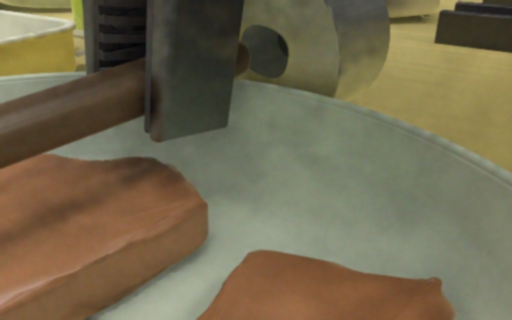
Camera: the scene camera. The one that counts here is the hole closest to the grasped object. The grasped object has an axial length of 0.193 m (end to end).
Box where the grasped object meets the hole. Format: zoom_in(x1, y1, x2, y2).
zoom_in(110, 0, 380, 270)
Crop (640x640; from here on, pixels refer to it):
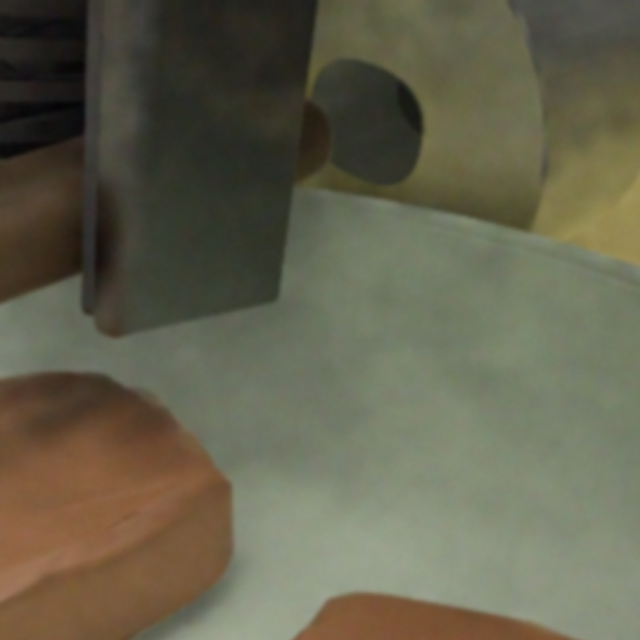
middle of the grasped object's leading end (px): (303, 127)
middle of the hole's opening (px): (364, 122)
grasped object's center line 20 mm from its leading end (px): (186, 166)
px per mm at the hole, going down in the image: 7.9
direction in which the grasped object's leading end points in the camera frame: [0.62, -0.38, 0.69]
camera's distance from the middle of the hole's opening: 14.4 cm
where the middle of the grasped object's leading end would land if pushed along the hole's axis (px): (357, 110)
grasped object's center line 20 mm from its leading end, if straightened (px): (186, 165)
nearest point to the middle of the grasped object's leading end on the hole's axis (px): (310, 140)
